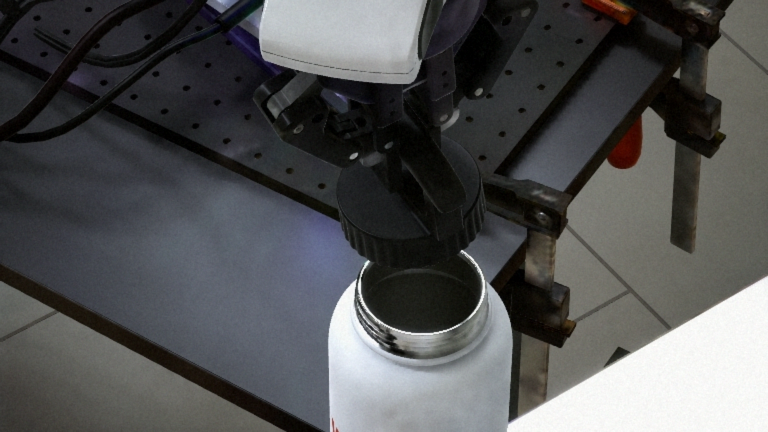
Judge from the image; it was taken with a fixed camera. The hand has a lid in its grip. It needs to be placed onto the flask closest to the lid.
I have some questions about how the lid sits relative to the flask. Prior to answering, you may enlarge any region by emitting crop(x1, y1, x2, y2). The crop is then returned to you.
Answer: crop(200, 50, 570, 420)
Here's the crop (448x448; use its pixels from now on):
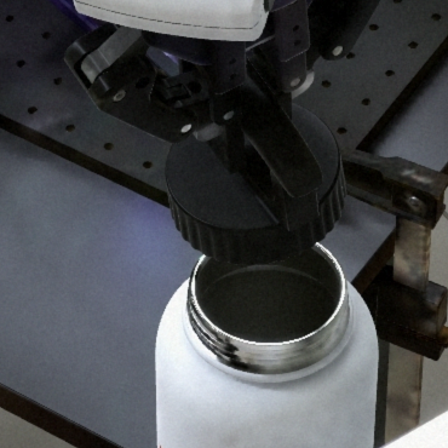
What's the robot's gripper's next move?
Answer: Tilt the lid's back end 5° right and 2° away from the camera, pivoting on its lower end. Shift the lid 0.0046 m right and 0.0137 m towards the camera. Then guide it straight on.
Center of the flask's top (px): (268, 286)
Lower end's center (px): (257, 198)
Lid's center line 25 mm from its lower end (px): (252, 156)
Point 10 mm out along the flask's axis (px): (268, 269)
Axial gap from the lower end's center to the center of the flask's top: 0.0366 m
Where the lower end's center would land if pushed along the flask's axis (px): (256, 259)
